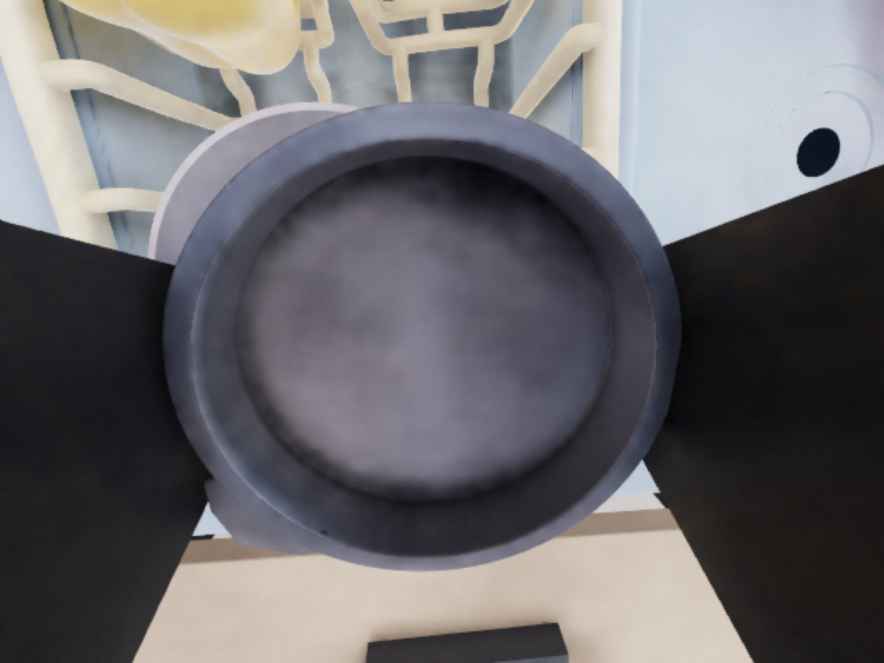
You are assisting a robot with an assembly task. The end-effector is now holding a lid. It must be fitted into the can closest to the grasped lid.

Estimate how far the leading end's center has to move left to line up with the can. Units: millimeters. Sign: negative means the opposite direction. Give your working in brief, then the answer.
Leading end at (429, 355), can at (331, 297)
Gap along the axis ≈ 10.4 mm
Pushed straight in, it lands at (428, 336)
Its miss has a component of 95.2 px right
Scale that way ≈ 5.54 px/mm
Offset = 95.2 / 5.54 = 17.2 mm
Answer: 17.2
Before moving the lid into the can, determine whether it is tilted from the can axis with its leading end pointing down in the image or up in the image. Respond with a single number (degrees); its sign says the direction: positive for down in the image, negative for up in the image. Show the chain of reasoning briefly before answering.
Leading end at (429, 355)
10 mm back along its center line: (430, 385)
If it were straight, that would be at (430, 379)
The difference has a component of 6.4 px down in the image
At about 6.89 px/mm, that's 6.4 / 6.89 = 0.9 mm
Its back end leans asin(0.9 / 10) = 5° that way, so its leading end points up in the image
Answer: -5
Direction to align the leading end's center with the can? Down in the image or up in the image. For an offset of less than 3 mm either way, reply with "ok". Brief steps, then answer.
Leading end at (429, 355), can at (331, 297)
Gap along the axis ≈ 10.4 mm
Pushed straight in, it lands at (428, 336)
Its miss has a component of 40.6 px down in the image
Scale that way ≈ 5.36 px/mm
Offset = 40.6 / 5.36 = 7.6 mm
Answer: up
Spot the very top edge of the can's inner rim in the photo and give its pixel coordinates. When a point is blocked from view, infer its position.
(316, 108)
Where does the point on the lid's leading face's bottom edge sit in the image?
(430, 499)
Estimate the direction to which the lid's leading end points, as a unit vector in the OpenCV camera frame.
[-0.04, -0.36, 0.93]
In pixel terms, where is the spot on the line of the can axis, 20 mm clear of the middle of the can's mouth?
(295, 325)
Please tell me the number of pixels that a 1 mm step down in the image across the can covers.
5.6
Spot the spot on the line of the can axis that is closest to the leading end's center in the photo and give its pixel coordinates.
(315, 309)
